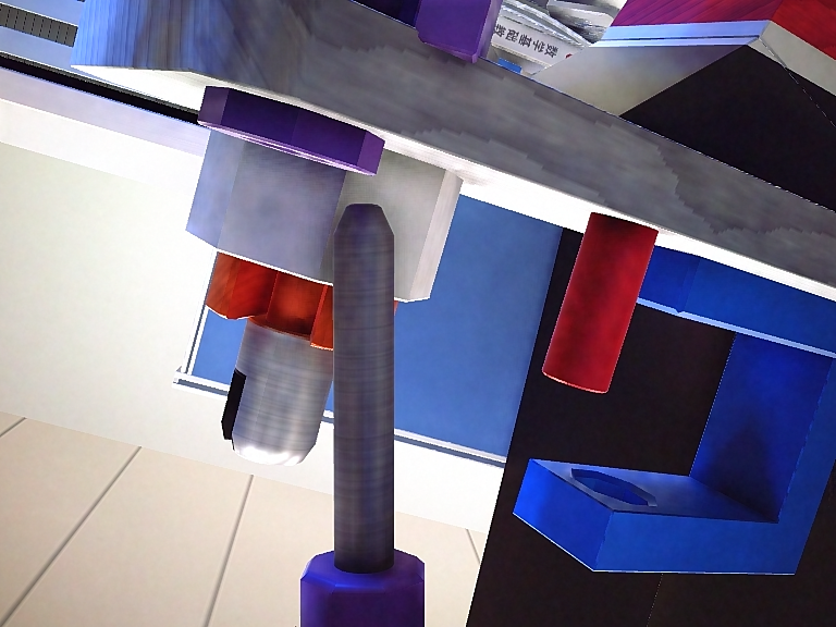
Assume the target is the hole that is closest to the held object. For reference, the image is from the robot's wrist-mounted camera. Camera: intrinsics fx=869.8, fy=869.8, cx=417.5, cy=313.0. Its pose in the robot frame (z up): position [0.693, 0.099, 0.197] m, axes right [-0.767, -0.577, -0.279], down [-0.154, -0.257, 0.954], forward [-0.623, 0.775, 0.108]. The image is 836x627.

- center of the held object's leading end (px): (363, 204)
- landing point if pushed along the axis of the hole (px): (371, 176)
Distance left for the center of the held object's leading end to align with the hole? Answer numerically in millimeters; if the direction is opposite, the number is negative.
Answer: +9.5
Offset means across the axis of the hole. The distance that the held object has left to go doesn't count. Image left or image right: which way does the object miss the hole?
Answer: Image right
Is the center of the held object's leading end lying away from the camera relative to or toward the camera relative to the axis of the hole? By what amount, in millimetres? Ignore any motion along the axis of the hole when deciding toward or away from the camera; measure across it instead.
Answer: away, 4.4 mm
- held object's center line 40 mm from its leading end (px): (364, 551)
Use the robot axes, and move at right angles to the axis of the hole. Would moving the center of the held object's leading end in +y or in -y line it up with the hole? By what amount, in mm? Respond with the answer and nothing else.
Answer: +y, 1.0 mm
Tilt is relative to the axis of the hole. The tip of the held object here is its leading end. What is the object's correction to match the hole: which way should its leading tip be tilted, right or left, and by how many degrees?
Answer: Right, 16 degrees
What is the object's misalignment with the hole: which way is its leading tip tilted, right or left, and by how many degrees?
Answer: Left, 16 degrees
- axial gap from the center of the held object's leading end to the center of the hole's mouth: 3.3 mm
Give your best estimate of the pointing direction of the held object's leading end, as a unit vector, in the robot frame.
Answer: [0.19, 0.21, -0.96]
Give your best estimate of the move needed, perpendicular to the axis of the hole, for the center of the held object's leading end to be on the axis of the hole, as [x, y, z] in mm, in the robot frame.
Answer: [10.4, 1.0, 0.0]
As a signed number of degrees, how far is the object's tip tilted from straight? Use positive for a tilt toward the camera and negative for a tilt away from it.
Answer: -5°
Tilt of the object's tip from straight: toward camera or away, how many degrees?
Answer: Away, 5°
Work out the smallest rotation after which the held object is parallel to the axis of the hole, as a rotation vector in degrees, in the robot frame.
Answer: [-12, 11, 0]
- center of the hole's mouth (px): (287, 150)
